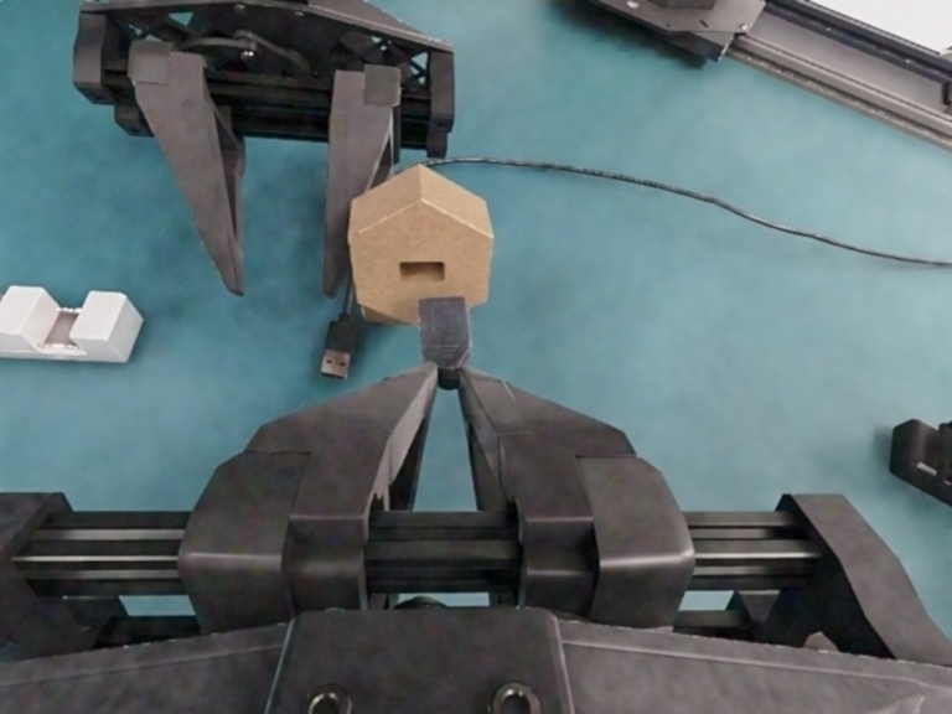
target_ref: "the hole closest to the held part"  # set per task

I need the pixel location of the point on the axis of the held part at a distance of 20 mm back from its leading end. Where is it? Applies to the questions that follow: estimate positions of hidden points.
(445, 348)

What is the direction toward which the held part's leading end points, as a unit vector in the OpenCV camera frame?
[-0.10, -0.82, 0.56]

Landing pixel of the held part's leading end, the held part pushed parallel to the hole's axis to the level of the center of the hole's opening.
(438, 264)

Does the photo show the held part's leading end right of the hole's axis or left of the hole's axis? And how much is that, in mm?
7 mm right

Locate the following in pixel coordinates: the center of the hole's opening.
(422, 271)

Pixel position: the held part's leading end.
(442, 304)

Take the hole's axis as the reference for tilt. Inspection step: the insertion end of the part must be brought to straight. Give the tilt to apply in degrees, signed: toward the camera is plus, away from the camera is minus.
-9°

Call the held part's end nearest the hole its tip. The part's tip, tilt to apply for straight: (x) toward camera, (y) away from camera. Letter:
y

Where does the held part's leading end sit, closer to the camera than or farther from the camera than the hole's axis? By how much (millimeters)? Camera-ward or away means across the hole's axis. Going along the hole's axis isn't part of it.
3 mm closer

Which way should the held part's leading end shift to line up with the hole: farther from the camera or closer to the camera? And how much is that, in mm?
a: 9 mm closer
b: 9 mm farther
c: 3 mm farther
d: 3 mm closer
c

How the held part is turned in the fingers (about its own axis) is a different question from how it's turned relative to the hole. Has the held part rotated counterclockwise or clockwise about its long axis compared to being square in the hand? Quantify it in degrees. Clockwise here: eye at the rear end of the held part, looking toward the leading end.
0°

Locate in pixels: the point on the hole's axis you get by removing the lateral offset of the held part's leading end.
(424, 312)

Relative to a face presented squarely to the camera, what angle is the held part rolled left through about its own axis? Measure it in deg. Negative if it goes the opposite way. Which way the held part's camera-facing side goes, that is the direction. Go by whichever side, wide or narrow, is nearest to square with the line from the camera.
-3

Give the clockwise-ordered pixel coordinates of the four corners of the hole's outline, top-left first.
(398, 261), (445, 261), (445, 281), (399, 282)

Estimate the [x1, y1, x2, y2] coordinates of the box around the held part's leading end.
[417, 295, 466, 313]
